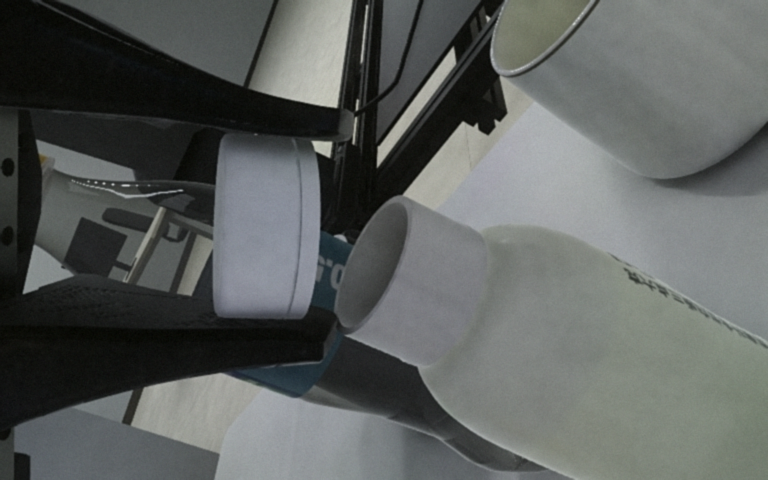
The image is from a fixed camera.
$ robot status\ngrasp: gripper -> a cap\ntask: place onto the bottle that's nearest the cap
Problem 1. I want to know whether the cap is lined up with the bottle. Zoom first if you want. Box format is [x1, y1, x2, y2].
[150, 20, 500, 370]
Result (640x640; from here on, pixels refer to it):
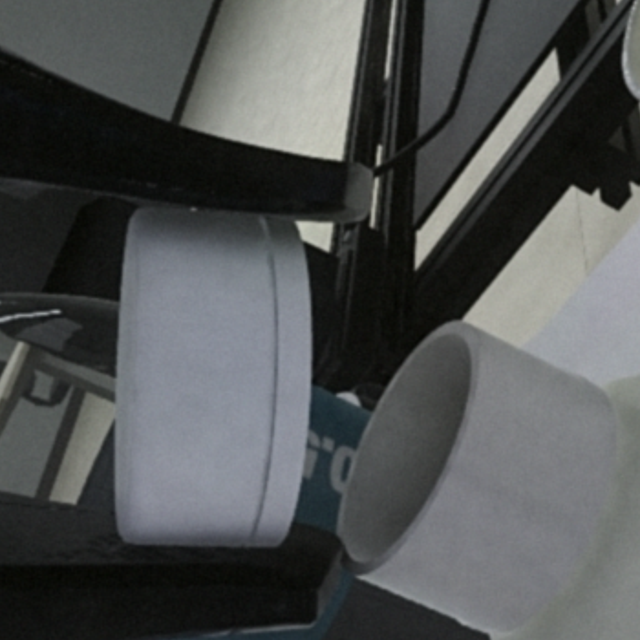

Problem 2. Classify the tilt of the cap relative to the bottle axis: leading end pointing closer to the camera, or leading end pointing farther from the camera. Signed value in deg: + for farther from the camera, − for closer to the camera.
-2

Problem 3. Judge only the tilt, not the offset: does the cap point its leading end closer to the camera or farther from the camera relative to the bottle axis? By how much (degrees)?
2 degrees closer

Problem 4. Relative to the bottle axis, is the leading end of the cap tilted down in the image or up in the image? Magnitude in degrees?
22 degrees up

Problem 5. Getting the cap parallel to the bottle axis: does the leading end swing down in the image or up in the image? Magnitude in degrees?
22 degrees down

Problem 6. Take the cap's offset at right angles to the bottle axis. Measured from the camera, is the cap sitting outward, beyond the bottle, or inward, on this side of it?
Outward

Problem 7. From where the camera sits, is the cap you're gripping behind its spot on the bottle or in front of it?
Behind

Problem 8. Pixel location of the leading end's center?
(277, 381)

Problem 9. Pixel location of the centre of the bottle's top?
(403, 445)

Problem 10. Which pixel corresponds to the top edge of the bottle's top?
(461, 319)

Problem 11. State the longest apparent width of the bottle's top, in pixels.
278

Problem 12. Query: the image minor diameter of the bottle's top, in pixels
94

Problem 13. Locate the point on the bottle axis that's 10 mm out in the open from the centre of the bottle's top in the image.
(330, 412)

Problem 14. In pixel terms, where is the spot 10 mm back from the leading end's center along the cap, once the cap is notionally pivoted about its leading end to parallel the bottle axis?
(199, 346)

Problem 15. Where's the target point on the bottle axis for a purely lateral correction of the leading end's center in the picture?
(279, 389)

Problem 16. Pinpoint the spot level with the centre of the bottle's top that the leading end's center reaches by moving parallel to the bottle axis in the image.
(399, 437)
